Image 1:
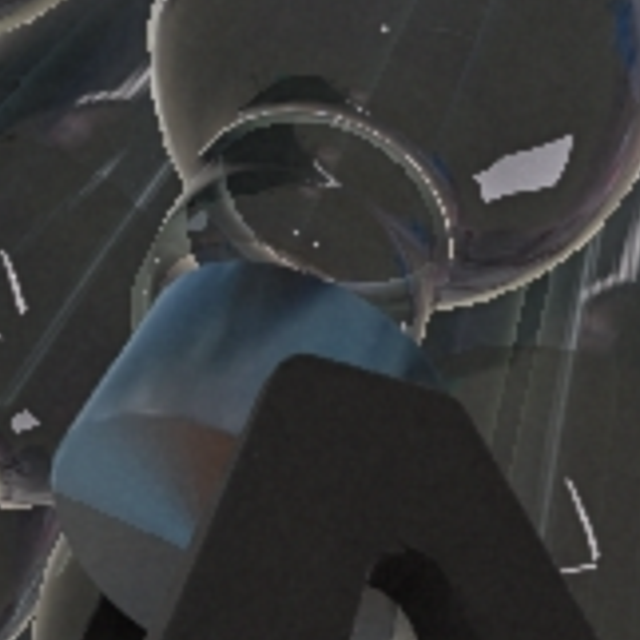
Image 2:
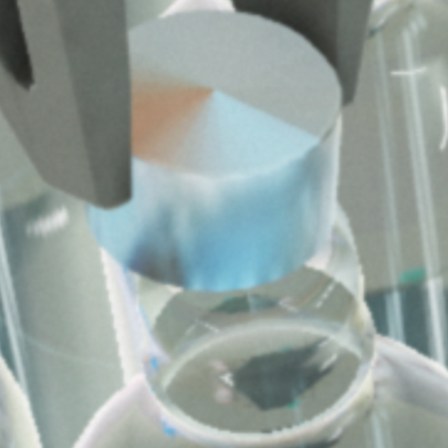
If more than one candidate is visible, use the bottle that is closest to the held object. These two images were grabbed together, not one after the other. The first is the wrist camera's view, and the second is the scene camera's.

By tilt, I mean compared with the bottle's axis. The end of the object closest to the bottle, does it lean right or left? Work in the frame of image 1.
It leans right.

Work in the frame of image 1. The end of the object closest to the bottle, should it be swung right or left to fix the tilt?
It should be swung left.

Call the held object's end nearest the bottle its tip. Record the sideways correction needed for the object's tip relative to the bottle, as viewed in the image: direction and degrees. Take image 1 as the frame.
Left, 3°

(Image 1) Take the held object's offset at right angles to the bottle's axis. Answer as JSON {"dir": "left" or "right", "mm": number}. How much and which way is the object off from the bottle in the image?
{"dir": "right", "mm": 4}

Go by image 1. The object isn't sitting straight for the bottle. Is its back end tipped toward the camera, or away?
Away

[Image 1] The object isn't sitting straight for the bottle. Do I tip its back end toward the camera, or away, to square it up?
Toward

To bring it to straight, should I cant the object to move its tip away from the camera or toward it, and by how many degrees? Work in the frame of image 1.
Tip away from the camera, 8°
